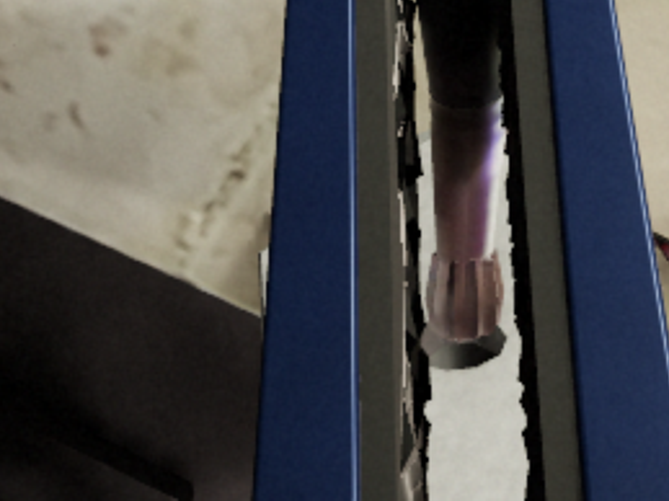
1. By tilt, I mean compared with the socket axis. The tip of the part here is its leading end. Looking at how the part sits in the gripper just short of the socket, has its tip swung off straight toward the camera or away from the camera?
Its tip has swung 10° toward the camera.
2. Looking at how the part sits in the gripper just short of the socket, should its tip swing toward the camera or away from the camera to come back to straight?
Its tip should swing 10° away from the camera.
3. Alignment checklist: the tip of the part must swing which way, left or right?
right
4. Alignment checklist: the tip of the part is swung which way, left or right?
left
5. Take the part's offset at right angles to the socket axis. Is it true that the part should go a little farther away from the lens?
Yes
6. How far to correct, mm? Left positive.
1.0 mm
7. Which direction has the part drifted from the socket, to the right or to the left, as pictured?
It has drifted to the right.
